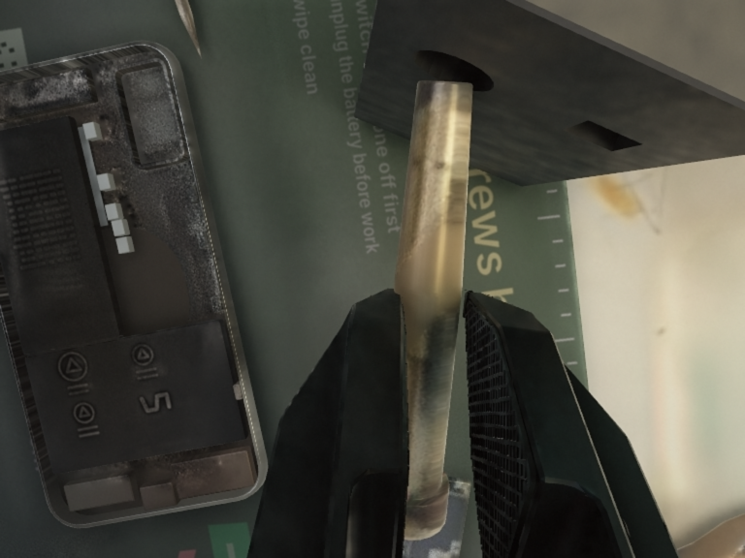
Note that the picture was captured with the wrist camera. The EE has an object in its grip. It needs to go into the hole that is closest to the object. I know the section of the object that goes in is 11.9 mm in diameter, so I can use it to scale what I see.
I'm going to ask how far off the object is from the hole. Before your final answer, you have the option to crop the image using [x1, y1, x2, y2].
[200, 0, 570, 370]
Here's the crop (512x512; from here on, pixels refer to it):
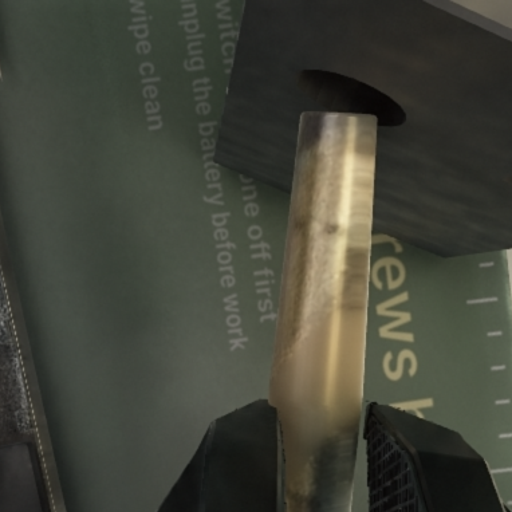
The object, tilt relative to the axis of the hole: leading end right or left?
Left
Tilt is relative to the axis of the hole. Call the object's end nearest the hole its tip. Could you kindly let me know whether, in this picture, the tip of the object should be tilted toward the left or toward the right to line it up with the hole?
The tip should be tilted toward the right.
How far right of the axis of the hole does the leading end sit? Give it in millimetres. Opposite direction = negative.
-0.6
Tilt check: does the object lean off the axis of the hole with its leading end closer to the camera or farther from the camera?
Closer
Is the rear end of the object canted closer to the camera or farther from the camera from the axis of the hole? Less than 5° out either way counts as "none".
Farther
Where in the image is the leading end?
(339, 113)
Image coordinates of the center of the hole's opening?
(349, 99)
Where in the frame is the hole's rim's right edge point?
(405, 121)
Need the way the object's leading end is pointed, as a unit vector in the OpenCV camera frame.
[0.05, -0.95, -0.32]
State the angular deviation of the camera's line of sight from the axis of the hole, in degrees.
73
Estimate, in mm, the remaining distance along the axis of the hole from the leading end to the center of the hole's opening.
2.0 mm
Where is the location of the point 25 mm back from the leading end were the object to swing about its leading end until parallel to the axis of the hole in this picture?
(260, 310)
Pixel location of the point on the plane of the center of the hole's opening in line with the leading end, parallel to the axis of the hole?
(345, 97)
